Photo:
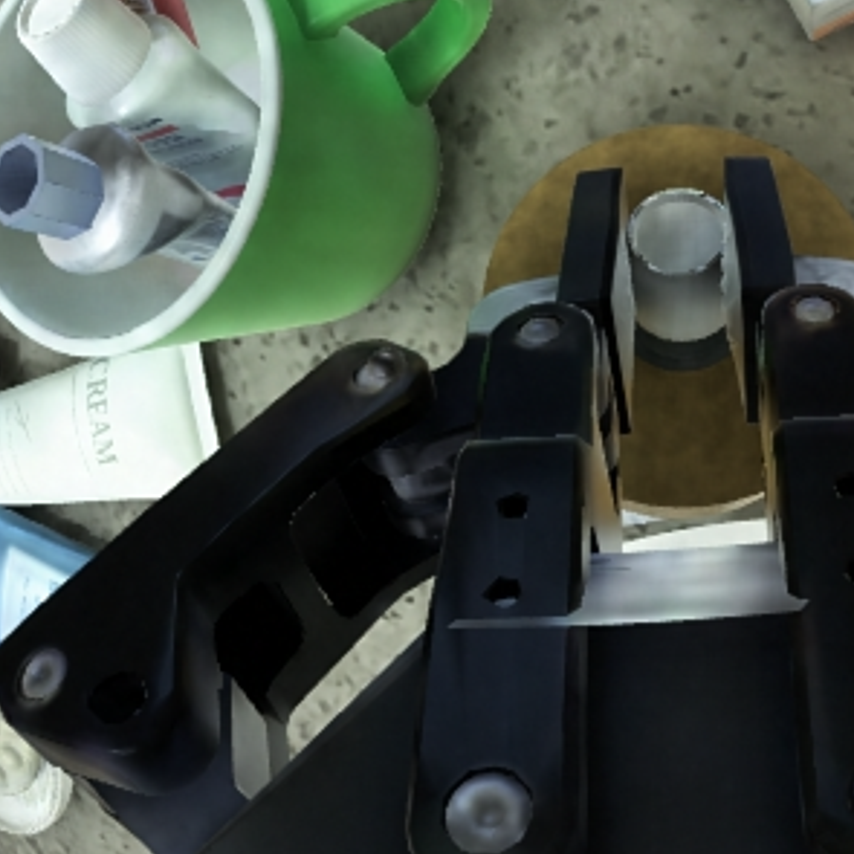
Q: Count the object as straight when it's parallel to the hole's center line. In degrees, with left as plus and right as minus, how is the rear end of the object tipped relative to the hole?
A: +5.4°

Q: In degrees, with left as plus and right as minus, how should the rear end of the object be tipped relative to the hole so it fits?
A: -5.4°

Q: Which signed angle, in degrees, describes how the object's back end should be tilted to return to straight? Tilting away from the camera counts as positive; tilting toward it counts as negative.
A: -9.0°
